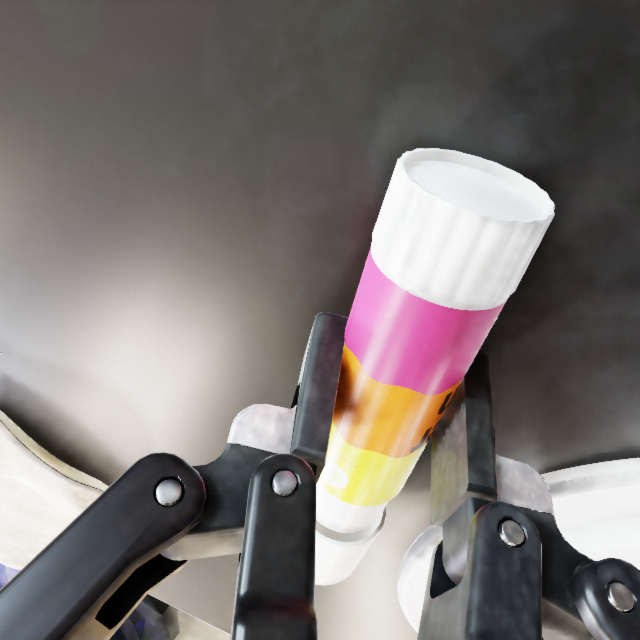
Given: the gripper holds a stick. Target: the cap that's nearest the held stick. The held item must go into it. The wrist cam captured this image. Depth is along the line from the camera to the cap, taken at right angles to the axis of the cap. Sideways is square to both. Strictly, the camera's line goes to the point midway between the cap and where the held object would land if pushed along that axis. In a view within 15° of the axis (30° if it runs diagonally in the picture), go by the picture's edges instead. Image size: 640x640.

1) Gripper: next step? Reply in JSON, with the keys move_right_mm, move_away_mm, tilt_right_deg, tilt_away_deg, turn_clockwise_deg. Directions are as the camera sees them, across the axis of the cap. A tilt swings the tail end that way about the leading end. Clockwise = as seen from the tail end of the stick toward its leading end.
{"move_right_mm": 0.0, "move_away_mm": 0.0, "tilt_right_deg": 2, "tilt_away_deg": 0, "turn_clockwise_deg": 0}
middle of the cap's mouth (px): [341, 498]
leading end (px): [341, 497]
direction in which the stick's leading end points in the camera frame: [-0.20, 0.76, 0.62]
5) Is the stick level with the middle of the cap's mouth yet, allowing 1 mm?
yes
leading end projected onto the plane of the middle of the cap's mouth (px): [340, 498]
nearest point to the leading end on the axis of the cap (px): [341, 497]
